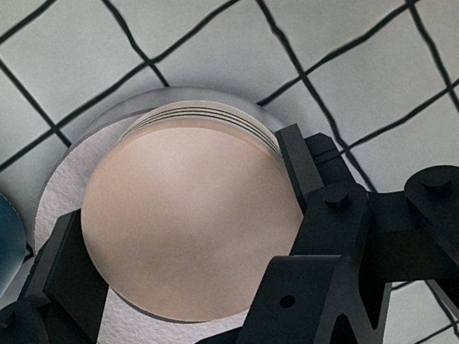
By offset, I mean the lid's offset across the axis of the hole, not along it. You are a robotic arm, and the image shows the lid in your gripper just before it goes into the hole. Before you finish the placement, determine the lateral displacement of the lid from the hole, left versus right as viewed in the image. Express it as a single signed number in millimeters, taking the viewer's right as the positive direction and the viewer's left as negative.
+3 mm

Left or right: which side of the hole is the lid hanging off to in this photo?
right

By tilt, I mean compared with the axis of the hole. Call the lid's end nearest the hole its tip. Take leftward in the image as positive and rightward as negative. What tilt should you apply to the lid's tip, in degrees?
3°

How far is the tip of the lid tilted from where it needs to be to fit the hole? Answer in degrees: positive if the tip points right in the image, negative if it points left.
+3°

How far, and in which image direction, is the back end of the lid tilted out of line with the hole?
3° to the left

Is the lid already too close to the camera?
Yes

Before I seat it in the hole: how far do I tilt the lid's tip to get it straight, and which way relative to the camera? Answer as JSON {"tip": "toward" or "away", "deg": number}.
{"tip": "toward", "deg": 3}
